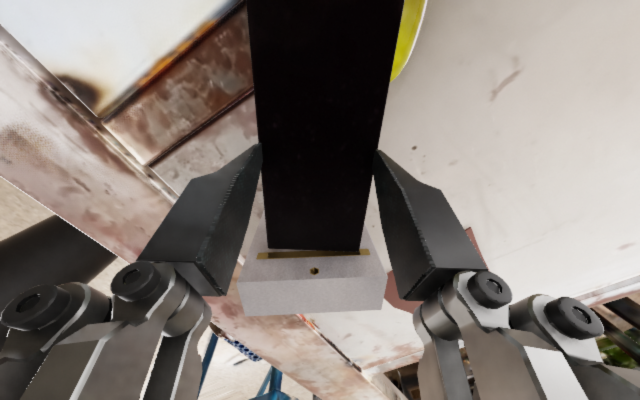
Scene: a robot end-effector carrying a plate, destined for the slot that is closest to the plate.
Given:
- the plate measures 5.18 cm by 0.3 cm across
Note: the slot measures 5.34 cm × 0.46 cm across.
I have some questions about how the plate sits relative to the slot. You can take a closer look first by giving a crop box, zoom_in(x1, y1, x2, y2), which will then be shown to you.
zoom_in(100, 0, 490, 390)
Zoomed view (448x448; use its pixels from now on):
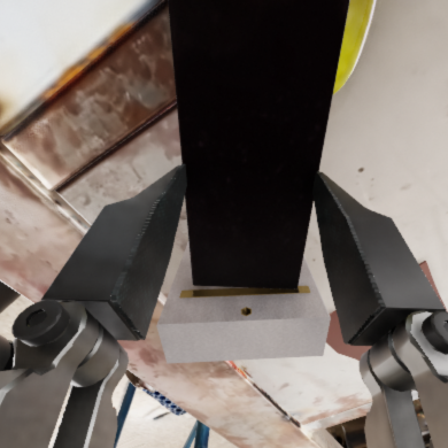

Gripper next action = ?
Tilt the plate's tail end 3° left, pivoting on its leading end. Roll it 2° counterclockwise, as seen from its tail end. Move the plate 0.9 mm closer to the camera. Then guide it straight in.
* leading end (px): (245, 286)
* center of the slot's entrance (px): (245, 291)
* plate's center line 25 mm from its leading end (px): (247, 243)
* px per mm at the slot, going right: 2.0
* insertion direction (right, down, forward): [0.01, 0.88, 0.47]
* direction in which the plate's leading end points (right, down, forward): [-0.05, 0.88, 0.47]
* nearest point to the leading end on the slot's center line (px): (245, 287)
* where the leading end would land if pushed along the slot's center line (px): (245, 290)
